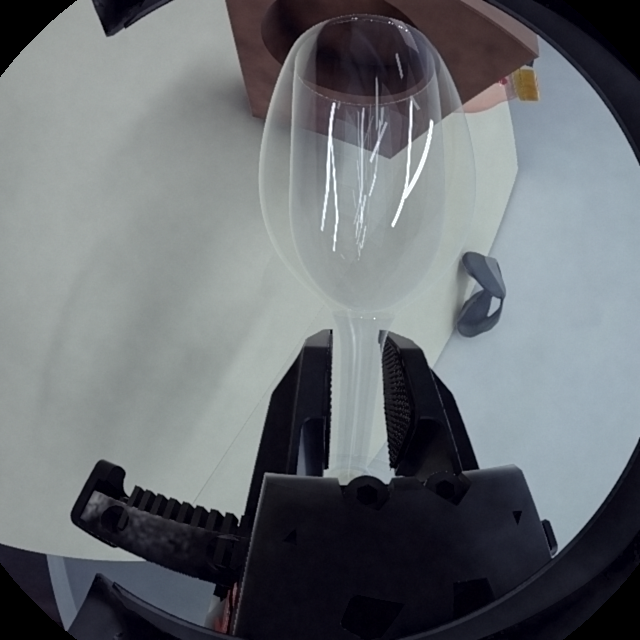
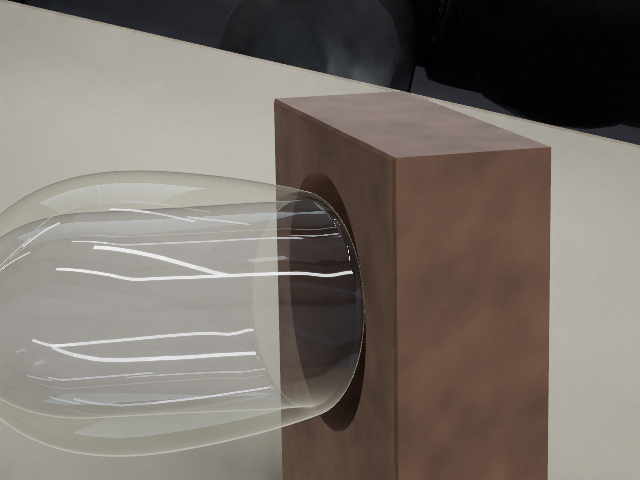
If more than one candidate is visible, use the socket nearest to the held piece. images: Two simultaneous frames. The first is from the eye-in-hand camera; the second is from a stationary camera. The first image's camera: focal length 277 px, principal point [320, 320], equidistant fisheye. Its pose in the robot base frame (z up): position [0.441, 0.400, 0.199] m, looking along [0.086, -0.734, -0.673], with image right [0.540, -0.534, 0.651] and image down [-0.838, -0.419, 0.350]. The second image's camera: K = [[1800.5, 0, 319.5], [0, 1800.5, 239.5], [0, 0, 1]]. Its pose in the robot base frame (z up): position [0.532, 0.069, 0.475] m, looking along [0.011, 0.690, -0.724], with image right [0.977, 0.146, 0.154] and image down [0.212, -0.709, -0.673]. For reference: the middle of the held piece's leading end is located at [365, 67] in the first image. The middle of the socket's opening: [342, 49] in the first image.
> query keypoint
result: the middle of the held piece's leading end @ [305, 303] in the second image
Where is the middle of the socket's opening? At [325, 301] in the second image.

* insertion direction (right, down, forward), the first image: [0.29, -0.93, -0.20]
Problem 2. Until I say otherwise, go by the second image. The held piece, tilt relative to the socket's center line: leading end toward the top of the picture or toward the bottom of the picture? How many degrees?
2 deg down
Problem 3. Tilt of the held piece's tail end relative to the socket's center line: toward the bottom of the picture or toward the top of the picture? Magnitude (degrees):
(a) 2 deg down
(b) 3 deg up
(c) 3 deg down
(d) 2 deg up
d
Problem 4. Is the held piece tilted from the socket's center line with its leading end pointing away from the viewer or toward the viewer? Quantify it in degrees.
15 deg away
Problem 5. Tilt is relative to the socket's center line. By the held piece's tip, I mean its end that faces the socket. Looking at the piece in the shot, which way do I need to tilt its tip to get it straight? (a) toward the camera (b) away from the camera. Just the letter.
a
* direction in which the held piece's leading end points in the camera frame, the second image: [0.85, -0.03, 0.52]
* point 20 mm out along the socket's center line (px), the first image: [328, 81]
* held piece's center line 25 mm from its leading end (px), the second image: [220, 308]
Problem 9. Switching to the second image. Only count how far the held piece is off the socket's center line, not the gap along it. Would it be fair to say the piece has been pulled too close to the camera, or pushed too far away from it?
pulled
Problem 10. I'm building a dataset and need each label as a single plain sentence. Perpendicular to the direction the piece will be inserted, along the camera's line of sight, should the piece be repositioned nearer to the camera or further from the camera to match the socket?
It should be repositioned further from the camera.
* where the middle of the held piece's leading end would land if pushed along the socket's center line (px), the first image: [370, 54]
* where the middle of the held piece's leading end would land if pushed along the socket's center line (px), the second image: [337, 300]
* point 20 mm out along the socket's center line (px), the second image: [252, 307]
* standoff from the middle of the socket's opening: 8.5 mm
